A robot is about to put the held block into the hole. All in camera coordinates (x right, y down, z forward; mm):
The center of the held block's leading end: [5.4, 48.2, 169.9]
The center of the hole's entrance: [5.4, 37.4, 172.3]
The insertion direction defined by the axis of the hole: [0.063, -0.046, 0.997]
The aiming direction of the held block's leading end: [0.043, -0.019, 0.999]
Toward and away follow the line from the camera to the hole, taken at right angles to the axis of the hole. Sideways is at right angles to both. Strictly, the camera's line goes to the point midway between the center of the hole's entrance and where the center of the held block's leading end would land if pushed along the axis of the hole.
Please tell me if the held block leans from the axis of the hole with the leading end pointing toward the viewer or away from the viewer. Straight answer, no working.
Away
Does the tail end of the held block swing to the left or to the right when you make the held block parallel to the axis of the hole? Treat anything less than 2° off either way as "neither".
neither
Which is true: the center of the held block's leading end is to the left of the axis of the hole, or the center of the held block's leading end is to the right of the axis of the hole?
Right
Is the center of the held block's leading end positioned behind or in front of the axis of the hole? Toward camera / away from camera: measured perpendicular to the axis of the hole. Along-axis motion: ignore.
Behind
